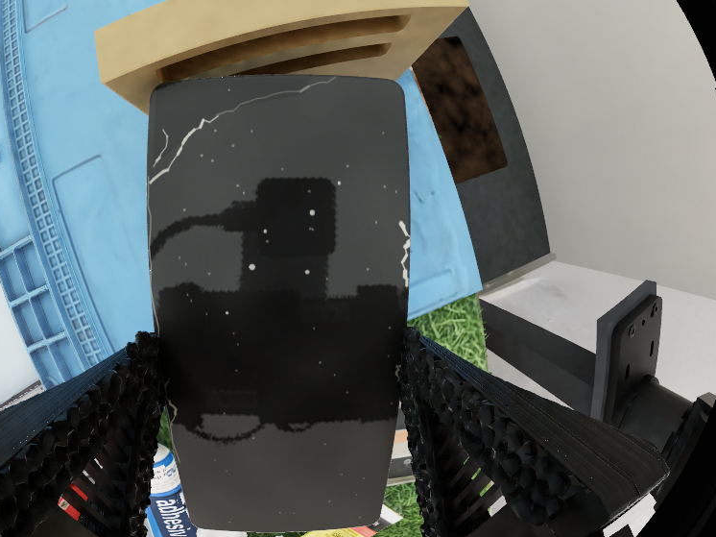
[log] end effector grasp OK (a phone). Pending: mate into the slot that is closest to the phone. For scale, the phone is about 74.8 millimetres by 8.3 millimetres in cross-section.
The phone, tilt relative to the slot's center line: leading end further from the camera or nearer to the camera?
Further
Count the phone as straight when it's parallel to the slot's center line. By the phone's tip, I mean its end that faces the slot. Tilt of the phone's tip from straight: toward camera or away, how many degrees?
Away, 3°
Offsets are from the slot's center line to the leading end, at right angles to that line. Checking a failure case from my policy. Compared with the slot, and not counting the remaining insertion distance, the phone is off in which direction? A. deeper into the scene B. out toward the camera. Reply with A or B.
A
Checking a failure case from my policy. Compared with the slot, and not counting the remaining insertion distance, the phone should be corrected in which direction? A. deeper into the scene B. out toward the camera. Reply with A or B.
B
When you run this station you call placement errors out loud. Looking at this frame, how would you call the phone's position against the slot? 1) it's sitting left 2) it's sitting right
1
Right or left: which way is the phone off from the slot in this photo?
It's off to the left.
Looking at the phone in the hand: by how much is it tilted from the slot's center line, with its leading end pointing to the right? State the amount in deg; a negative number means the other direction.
14
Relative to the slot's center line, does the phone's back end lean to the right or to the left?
Left
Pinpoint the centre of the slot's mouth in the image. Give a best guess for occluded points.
(287, 40)
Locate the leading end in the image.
(277, 78)
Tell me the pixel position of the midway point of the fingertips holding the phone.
(280, 350)
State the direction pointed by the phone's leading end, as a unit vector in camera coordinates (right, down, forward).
[-0.01, -1.00, -0.10]
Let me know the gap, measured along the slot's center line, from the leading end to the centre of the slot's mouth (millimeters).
10.4 mm
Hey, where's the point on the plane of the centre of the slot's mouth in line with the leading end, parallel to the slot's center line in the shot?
(267, 48)
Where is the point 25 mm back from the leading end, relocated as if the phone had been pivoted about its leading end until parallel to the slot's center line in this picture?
(300, 157)
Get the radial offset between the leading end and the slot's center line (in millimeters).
6.4 mm
